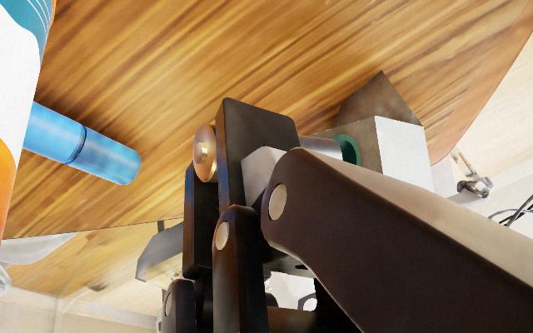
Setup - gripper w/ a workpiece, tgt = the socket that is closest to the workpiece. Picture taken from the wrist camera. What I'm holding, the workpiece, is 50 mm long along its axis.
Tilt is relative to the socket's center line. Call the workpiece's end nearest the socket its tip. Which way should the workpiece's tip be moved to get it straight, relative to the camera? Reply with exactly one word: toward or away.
away
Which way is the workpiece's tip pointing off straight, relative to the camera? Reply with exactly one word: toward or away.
toward
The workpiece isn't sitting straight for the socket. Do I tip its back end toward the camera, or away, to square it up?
Toward
